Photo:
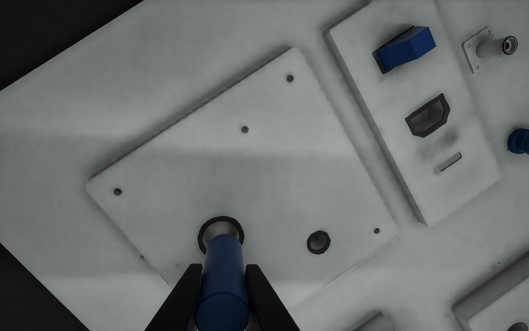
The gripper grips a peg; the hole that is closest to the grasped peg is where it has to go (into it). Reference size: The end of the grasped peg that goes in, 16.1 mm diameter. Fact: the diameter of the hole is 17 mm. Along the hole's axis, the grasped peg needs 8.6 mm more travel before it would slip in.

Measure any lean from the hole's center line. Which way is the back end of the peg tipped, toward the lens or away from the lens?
Toward the lens
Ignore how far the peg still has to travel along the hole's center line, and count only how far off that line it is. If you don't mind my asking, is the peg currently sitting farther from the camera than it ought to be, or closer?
farther
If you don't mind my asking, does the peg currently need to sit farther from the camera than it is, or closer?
closer
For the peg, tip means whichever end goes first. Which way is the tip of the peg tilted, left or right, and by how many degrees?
Right, 3.8 degrees
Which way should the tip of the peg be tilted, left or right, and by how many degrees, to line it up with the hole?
Left, 3.8 degrees
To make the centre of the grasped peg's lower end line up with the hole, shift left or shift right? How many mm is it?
Left, 0.8 mm
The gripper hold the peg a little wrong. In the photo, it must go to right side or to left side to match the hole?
Left side
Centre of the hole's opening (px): x=221, y=238
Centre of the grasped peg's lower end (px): x=224, y=250
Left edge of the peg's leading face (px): x=206, y=253
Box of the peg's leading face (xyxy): [206, 233, 242, 267]
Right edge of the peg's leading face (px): x=242, y=248
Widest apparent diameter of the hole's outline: 37 px
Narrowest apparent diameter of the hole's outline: 33 px
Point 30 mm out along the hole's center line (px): x=225, y=271
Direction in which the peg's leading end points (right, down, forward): [-0.11, -0.13, 0.98]
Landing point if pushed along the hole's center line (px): x=223, y=242
